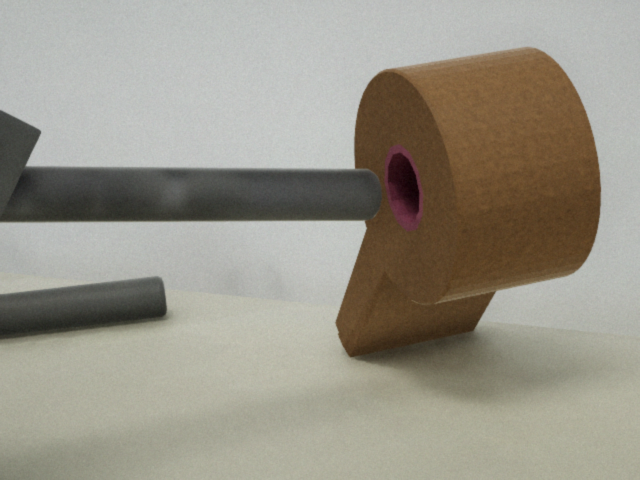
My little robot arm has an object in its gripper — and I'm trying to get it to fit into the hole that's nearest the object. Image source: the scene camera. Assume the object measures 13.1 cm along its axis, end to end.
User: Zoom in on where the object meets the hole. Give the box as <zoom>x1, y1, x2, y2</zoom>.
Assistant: <zoom>210, 10, 480, 280</zoom>
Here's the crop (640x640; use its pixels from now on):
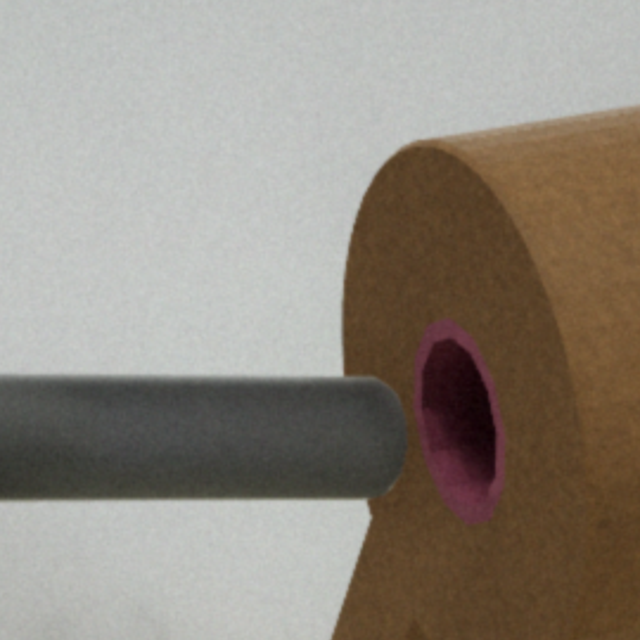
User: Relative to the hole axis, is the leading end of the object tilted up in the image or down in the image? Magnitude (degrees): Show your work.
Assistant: Leading end at (385,438)
30 mm back along its center line: (85,437)
If it were straight, that would be at (76,495)
The difference has a component of 54.7 px up in the image
At about 11.43 px/mm, that's 54.7 / 11.43 = 4.8 mm
Its rear end leans asin(4.8 / 30) = 9° that way, so its leading end points down in the image
So: 9° down
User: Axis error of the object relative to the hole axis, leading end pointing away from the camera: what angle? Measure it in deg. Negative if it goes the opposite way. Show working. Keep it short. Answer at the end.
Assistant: If it were straight, the object would be seen about 67° from end-on
It's seen about 61° from end-on
Its rear end leans 67 - 61 = 6° towards the camera, so its leading end points away from the camera
So: 6
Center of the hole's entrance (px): (458,421)
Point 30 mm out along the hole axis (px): (153,478)
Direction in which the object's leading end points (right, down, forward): [0.88, -0.01, 0.47]
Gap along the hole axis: 7.4 mm
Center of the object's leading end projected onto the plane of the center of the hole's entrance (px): (459,424)
